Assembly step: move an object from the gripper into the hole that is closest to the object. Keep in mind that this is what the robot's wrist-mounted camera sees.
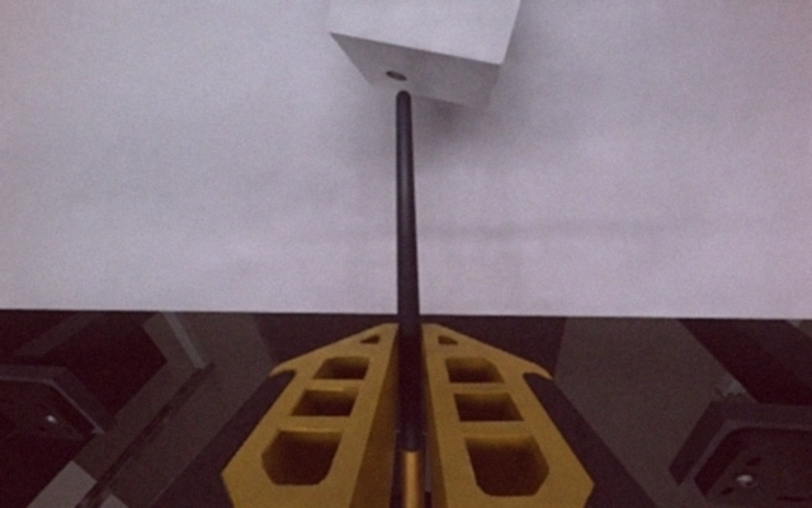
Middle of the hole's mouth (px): [396, 76]
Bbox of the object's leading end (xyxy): [395, 87, 410, 94]
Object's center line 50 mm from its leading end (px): [407, 264]
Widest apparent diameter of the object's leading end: 15 px
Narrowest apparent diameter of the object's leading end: 6 px
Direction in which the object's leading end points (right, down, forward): [-0.03, -0.99, -0.11]
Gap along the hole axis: 3.2 mm
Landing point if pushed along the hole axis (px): [405, 79]
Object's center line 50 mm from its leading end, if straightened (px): [365, 256]

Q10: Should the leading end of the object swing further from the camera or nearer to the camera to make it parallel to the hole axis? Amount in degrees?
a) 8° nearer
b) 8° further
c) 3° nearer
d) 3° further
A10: a

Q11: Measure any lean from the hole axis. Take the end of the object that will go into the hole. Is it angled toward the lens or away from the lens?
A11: Away from the lens

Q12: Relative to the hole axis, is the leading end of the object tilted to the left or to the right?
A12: Left

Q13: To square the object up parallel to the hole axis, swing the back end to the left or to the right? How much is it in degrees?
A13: Left, 15°
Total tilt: 17°
